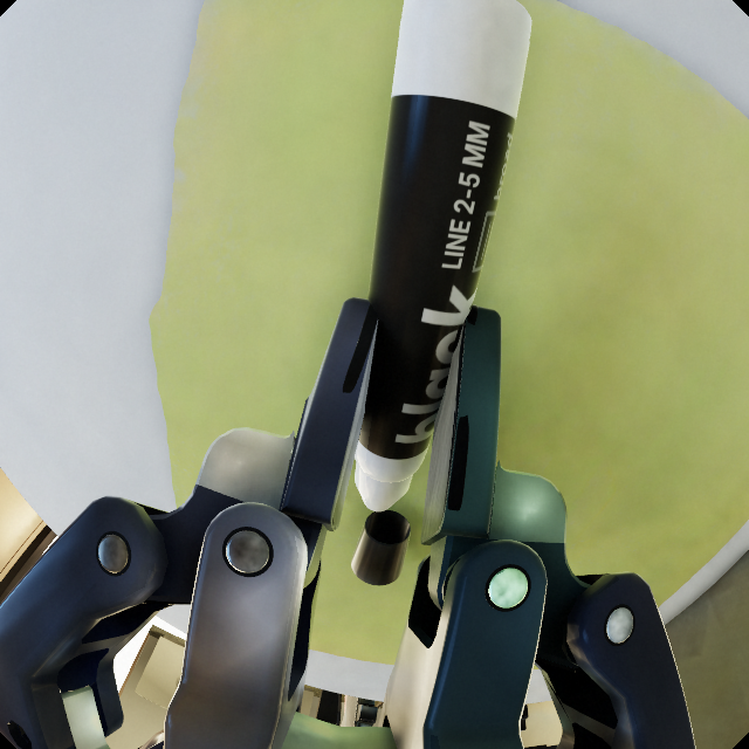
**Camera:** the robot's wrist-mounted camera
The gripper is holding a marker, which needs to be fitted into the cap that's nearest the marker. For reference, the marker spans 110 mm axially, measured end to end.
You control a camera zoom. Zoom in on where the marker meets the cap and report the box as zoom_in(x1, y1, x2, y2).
zoom_in(220, 310, 490, 580)
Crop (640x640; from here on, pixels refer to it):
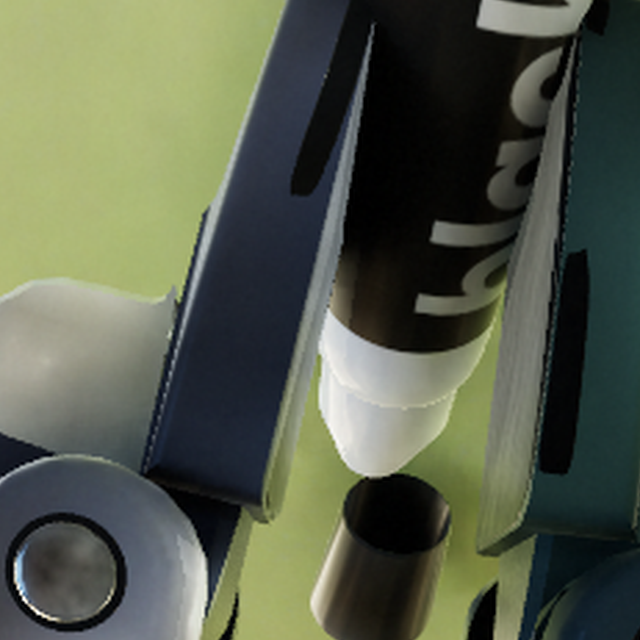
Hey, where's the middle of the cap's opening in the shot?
(397, 513)
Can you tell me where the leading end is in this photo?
(373, 448)
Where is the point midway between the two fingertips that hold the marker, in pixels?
(456, 54)
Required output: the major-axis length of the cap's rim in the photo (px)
107 px
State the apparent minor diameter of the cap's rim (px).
79 px
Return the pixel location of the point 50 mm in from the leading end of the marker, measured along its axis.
(451, 90)
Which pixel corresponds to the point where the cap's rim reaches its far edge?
(406, 475)
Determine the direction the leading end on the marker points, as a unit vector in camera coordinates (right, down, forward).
[-0.12, 0.80, 0.59]
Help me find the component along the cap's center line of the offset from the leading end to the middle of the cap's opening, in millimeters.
17.8 mm
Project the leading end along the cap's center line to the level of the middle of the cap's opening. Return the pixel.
(352, 538)
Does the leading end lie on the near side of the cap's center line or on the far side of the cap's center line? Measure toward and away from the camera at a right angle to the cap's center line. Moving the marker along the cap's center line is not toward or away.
Near side
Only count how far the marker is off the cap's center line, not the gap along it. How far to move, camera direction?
6.3 mm away from the camera.
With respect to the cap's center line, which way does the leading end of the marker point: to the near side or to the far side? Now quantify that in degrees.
Far side, 10°
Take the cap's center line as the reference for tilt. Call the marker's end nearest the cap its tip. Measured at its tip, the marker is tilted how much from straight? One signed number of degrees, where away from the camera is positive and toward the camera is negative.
+10°
